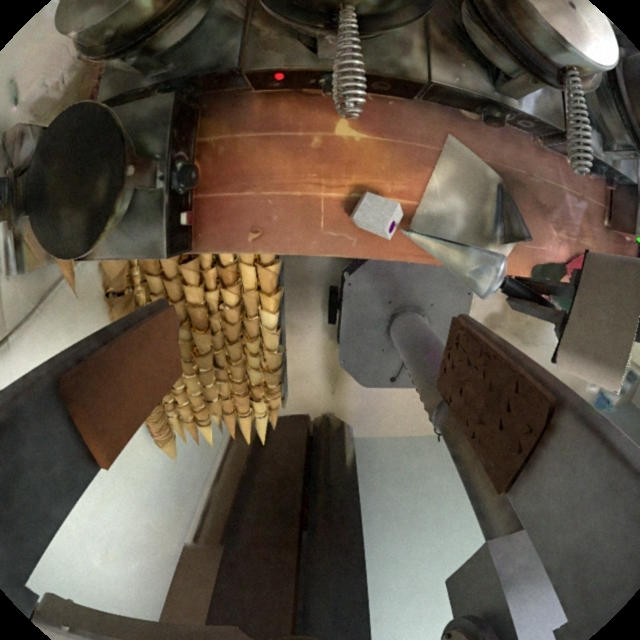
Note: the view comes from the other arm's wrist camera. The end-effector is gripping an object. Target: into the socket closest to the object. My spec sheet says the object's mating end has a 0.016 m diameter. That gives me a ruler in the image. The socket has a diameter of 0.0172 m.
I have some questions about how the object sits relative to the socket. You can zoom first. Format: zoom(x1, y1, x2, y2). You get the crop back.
zoom(340, 190, 440, 290)
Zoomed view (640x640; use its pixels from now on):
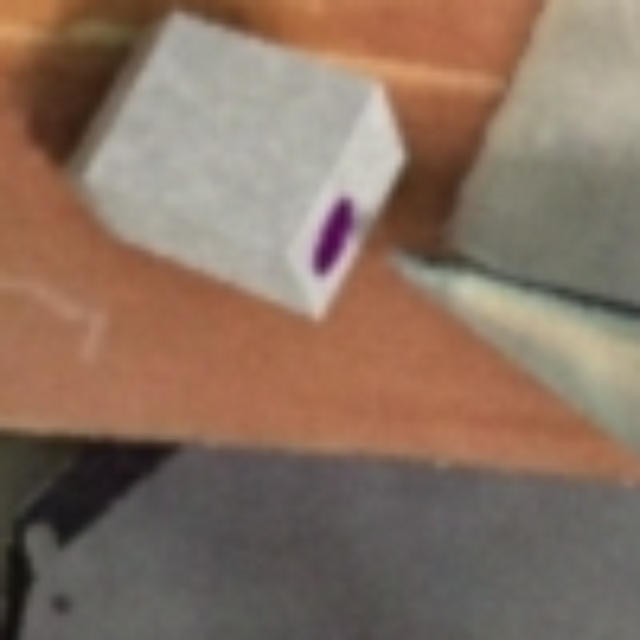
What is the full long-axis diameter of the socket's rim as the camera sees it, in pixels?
77 px
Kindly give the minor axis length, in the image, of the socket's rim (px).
26 px
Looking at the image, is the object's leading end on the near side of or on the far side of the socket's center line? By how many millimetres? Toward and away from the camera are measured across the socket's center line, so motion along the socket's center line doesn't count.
Unclear from this view: somewhere between 18 mm to the near side and 0 mm. I'd look again from closer, or from another side.
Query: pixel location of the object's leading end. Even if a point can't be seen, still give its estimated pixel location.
(385, 253)
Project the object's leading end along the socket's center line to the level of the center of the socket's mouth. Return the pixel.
(331, 231)
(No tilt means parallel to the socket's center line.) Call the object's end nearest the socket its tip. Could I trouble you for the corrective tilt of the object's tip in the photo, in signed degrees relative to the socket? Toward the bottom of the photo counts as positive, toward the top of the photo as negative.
+2°
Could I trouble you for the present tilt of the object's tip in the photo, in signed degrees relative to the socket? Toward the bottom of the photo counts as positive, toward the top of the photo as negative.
-2°
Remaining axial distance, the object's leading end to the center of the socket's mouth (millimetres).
13 mm
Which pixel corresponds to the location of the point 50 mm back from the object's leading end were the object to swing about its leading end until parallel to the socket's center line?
(597, 343)
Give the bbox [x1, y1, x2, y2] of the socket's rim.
[315, 200, 351, 273]
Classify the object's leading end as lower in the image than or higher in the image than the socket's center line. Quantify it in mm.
Higher, 1 mm
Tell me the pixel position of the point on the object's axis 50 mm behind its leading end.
(596, 352)
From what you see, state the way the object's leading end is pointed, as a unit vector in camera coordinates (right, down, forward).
[-0.82, -0.48, 0.32]
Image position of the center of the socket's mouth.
(333, 237)
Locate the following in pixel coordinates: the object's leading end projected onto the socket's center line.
(387, 258)
